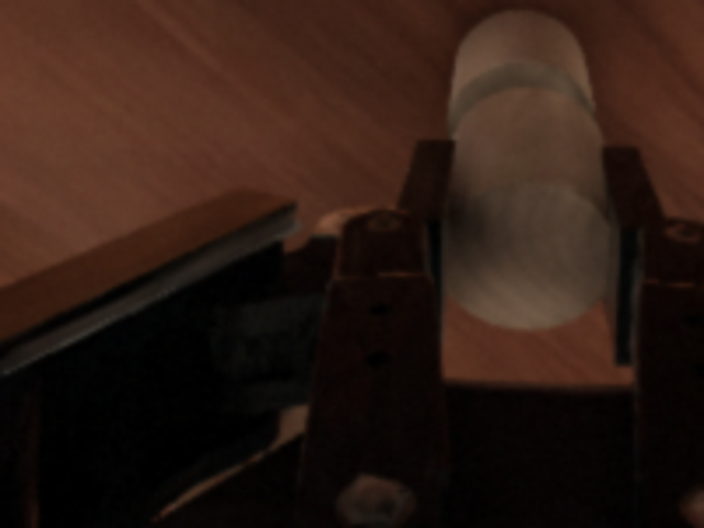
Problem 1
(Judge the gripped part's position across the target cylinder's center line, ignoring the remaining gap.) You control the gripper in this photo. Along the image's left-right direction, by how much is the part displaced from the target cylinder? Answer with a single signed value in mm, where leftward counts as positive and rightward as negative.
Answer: -1.0 mm
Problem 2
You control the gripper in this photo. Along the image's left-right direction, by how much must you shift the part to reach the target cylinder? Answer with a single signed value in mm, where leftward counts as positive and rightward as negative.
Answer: +1.0 mm
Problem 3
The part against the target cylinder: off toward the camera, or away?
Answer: away
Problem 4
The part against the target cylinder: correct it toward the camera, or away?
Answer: toward the camera
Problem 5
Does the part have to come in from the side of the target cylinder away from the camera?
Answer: Yes
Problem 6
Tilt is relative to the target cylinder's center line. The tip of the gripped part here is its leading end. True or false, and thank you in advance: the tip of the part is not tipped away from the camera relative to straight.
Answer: True
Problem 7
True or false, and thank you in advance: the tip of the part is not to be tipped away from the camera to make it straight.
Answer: False
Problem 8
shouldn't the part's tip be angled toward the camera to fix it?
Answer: no
